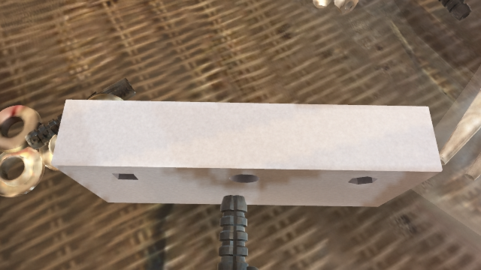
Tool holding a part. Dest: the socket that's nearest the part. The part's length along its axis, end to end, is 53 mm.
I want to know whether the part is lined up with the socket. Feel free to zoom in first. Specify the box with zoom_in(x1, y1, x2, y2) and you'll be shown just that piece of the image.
zoom_in(140, 110, 300, 270)
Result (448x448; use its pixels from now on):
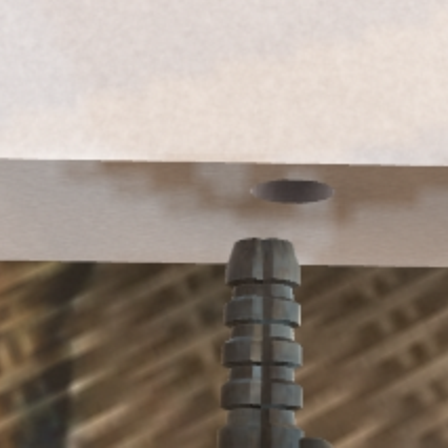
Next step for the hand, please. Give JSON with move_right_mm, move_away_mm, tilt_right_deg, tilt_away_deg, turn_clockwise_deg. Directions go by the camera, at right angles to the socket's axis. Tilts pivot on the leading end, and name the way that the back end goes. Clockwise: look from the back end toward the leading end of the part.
{"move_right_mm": 3.5, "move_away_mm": -2.8, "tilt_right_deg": 0, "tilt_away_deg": 1, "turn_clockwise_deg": 0}
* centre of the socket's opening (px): x=293, y=191
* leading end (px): x=263, y=242
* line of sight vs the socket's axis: 73.8°
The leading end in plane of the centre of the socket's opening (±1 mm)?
no
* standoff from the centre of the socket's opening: 5.6 mm
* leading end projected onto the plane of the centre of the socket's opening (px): x=264, y=197
